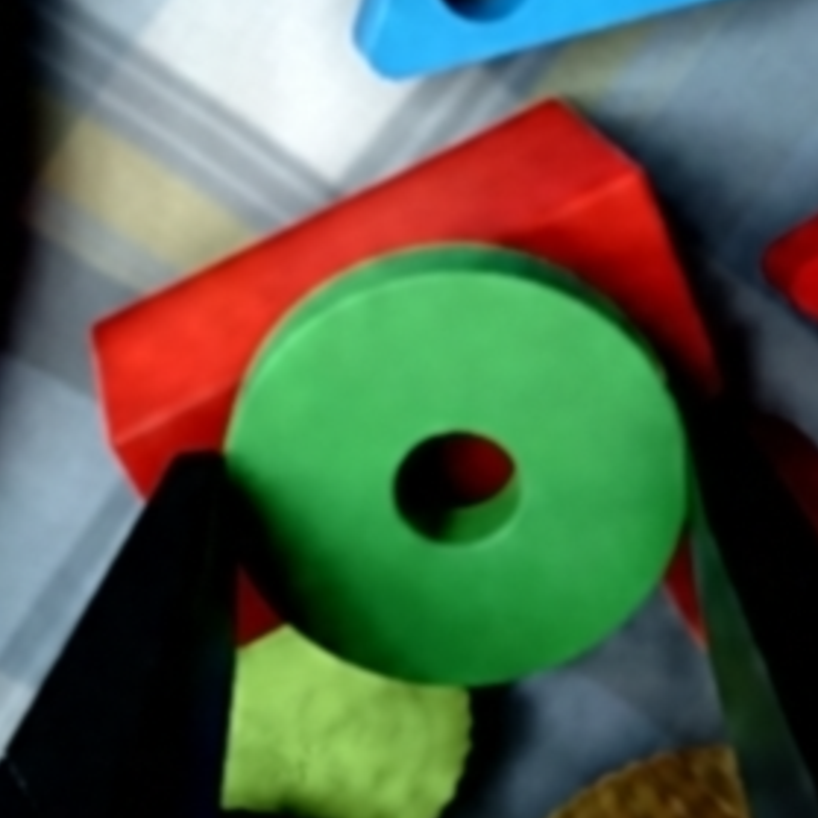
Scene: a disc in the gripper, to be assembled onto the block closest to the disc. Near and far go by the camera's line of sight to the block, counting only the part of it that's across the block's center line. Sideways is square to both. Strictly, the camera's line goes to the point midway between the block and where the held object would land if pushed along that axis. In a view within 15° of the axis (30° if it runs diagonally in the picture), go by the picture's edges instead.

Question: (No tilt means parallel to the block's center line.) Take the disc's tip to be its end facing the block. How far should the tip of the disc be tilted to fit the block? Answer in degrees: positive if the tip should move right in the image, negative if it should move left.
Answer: -13°
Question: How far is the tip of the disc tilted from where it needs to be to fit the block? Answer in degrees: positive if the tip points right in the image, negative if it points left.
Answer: +13°
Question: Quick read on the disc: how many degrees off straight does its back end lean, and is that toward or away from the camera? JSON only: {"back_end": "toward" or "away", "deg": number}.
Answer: {"back_end": "toward", "deg": 8}
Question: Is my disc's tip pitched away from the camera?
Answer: Yes.
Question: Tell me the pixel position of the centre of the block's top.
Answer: (437, 416)
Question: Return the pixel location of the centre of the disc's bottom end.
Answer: (457, 451)
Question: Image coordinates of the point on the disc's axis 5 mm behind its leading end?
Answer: (457, 475)
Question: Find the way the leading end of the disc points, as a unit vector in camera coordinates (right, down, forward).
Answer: [-0.05, -0.32, 0.95]
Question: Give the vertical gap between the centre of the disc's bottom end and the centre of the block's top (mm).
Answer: 7.2 mm
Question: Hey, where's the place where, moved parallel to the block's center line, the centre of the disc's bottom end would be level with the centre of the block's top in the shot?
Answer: (439, 418)
